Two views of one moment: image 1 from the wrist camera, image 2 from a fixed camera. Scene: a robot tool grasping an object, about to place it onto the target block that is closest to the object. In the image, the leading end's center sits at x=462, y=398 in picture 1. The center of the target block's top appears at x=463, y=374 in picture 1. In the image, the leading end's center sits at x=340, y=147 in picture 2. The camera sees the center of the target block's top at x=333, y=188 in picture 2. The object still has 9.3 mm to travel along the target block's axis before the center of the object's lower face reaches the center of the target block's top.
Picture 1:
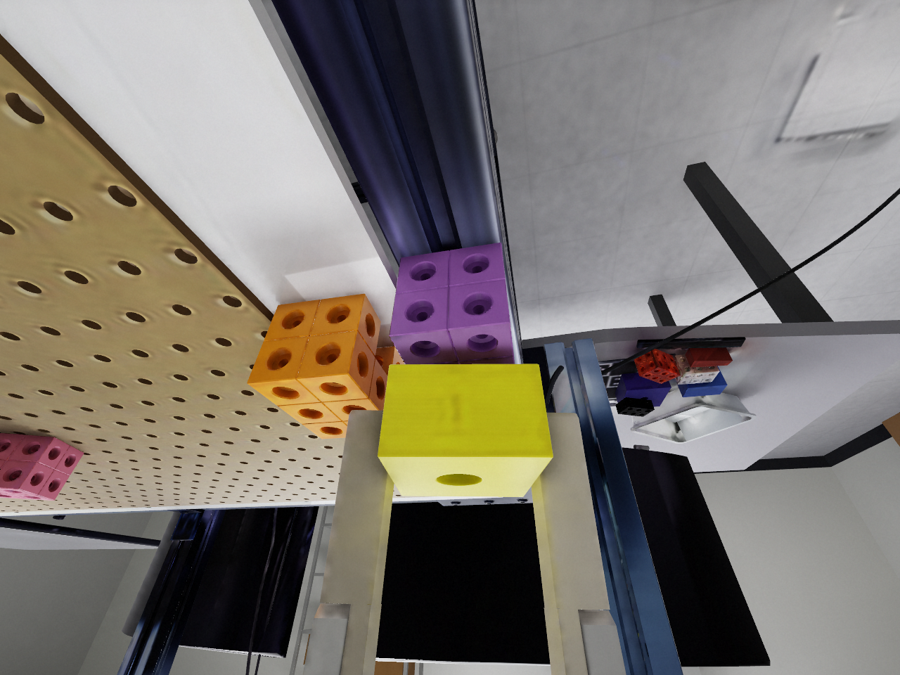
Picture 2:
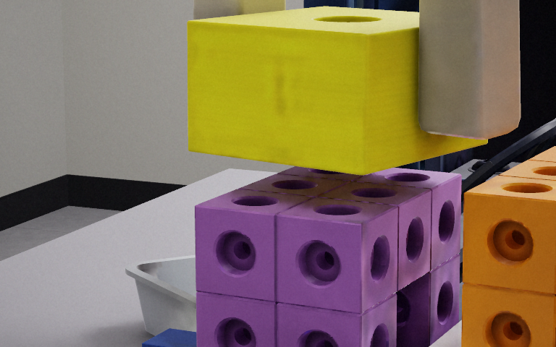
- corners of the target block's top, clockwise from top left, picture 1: x=387, y=336, x=510, y=321, x=519, y=403, x=430, y=410
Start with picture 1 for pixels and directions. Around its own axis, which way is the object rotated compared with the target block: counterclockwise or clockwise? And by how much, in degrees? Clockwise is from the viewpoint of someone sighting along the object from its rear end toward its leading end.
clockwise, 11°
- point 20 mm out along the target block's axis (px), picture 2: x=334, y=103
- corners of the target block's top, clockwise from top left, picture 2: x=192, y=205, x=310, y=159, x=463, y=173, x=362, y=223
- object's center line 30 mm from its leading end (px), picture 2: x=341, y=18
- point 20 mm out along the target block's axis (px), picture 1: x=463, y=422
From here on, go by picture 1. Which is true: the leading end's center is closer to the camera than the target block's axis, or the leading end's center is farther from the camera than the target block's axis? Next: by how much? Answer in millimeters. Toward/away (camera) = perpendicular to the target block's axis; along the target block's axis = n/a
farther, 2 mm
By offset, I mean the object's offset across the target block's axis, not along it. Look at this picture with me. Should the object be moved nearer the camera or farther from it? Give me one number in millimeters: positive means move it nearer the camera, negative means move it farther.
+2 mm
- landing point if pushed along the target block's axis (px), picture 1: x=462, y=377
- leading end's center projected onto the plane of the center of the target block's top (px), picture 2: x=340, y=186
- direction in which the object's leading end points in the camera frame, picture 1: [0.01, -0.82, 0.58]
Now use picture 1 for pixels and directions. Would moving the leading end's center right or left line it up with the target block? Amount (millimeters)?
0 mm
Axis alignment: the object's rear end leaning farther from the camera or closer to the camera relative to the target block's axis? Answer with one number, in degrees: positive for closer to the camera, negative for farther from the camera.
-1
